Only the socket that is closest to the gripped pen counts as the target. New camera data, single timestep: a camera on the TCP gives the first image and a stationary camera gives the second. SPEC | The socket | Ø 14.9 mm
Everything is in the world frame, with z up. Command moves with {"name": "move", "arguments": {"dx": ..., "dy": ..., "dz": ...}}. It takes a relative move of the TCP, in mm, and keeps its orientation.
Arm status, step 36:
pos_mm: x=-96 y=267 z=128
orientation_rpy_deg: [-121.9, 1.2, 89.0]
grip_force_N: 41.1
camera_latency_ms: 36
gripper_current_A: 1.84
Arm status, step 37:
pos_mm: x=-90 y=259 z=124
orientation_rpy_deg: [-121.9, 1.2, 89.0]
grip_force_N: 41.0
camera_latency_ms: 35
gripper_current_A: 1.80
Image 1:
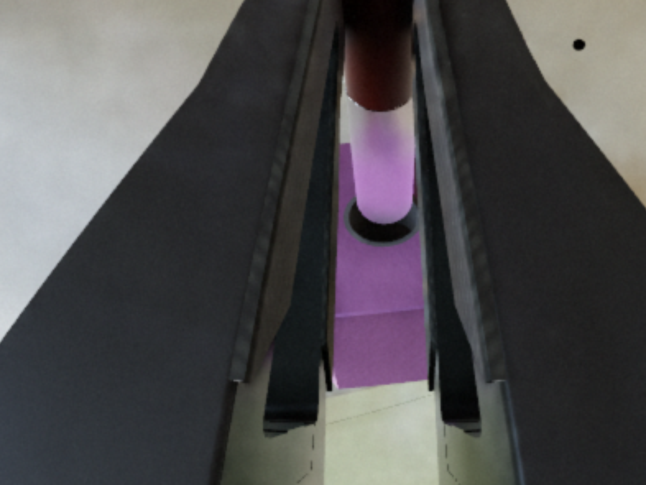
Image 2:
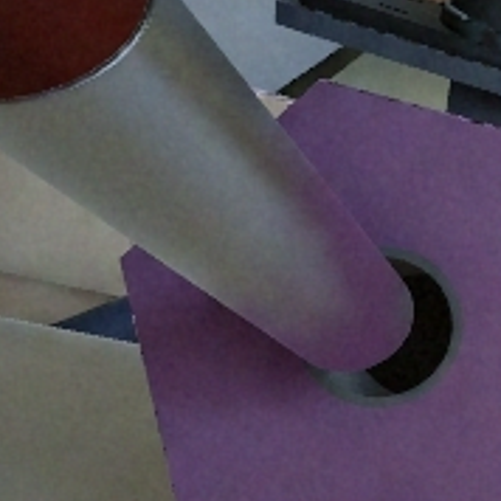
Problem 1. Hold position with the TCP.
{"name": "move", "arguments": {"dx": 0, "dy": 0, "dz": 0}}
